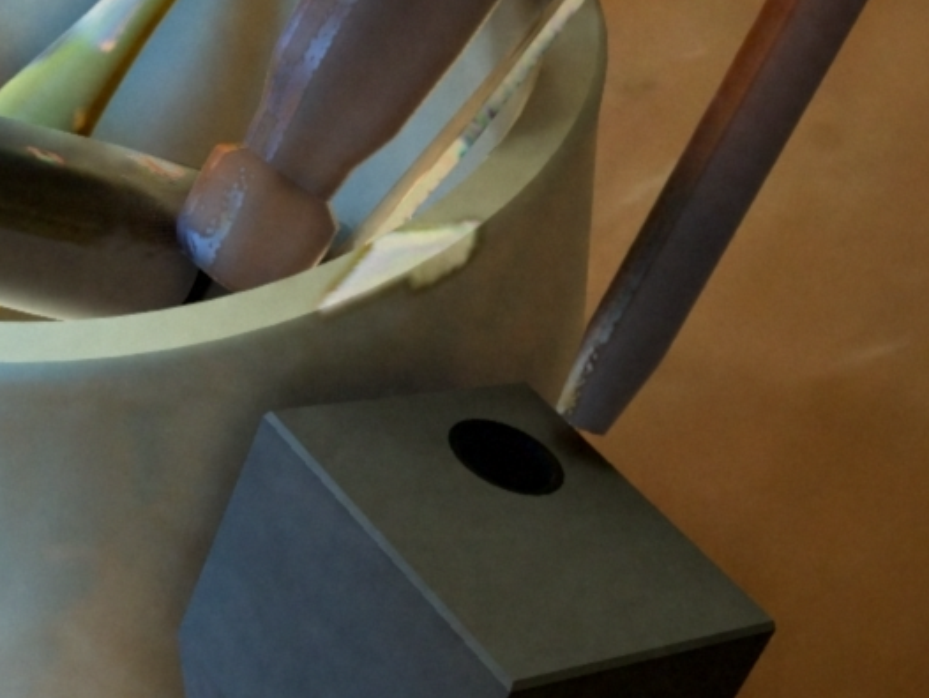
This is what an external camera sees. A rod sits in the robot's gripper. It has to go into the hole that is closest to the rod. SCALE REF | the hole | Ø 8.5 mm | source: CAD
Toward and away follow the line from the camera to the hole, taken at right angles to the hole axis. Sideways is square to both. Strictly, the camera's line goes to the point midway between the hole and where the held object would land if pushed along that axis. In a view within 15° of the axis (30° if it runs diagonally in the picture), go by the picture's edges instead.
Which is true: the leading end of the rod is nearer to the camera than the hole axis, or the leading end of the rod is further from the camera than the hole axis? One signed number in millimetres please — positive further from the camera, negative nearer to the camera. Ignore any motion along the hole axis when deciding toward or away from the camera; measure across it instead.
7.0

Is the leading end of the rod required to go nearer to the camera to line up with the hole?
Yes

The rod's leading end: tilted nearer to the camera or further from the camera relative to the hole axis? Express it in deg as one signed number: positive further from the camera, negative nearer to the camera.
-11

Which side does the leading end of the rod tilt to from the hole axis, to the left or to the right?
Left

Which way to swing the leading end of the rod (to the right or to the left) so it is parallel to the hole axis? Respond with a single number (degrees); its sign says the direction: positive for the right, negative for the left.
3

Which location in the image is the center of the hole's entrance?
(506, 456)

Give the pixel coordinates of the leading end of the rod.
(581, 420)

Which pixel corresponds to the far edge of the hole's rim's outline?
(517, 434)

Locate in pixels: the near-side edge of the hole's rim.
(494, 479)

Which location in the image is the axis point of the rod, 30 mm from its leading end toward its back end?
(758, 104)

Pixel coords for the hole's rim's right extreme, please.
(553, 479)

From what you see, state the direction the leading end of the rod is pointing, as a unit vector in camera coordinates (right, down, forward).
[-0.40, 0.84, 0.36]

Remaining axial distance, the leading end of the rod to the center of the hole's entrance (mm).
2.4 mm

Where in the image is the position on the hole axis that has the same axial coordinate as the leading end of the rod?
(517, 433)

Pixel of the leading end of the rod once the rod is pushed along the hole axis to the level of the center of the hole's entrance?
(570, 442)
